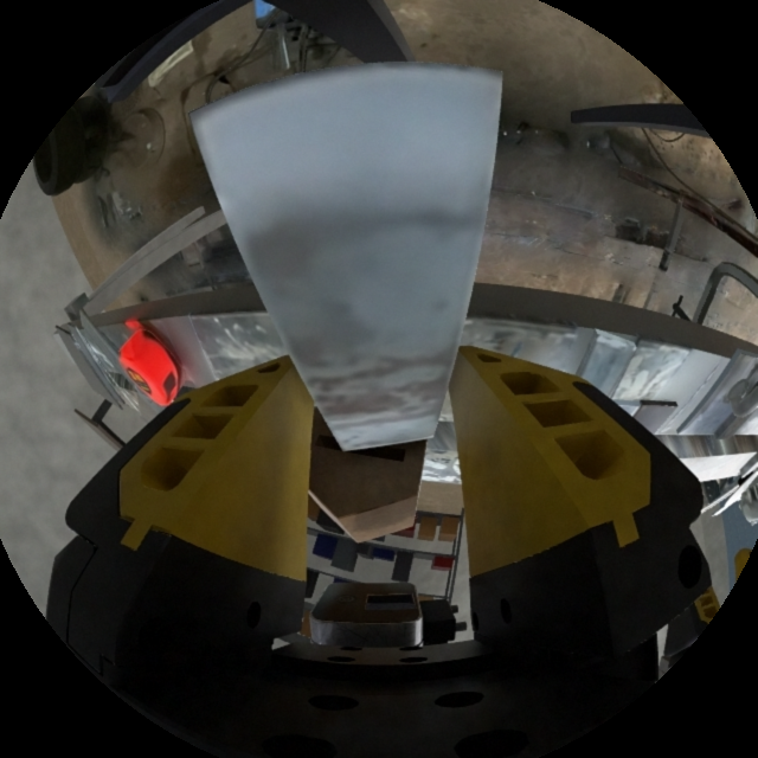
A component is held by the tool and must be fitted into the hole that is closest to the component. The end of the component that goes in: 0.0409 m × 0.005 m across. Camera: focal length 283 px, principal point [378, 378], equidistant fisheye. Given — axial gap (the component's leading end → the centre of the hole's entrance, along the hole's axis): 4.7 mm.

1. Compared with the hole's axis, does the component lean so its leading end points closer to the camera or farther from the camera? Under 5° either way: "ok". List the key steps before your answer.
If it were straight, the component would be seen about 30° from end-on
It's seen about 21° from end-on
Its rear end leans 30 - 21 = 9° closer to the camera, so its leading end points farther from the camera
Answer: Farther
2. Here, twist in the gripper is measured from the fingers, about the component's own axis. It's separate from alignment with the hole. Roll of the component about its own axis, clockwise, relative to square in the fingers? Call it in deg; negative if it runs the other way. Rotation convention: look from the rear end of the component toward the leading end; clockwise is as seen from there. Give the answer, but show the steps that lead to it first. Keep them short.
Across its leading end, its midline runs from [342, 446] to [432, 432]
Square in the fingers, that would run from [342, 441] to [433, 437]
So it's rolled about 7° counterclockwise
Answer: -7
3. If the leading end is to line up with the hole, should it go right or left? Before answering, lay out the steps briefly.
Leading end at [387, 440], hole at [359, 448]
Gap along the axis ≈ 4.7 mm
Pushed straight in, it lands at [388, 445]
Its miss has a component of 29.1 px right
Scale that way ≈ 2.19 px/mm
Offset = 29.1 / 2.19 = 13.3 mm
Answer: Left
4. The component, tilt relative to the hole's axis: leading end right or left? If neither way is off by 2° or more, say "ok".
ok
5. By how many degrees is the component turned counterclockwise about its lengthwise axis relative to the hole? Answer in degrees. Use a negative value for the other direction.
20
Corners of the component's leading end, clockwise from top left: [342, 441], [431, 428], [433, 438], [343, 451]
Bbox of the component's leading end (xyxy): [342, 428, 433, 451]
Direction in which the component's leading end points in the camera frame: [0.07, 0.54, 0.84]
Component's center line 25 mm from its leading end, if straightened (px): [384, 406]
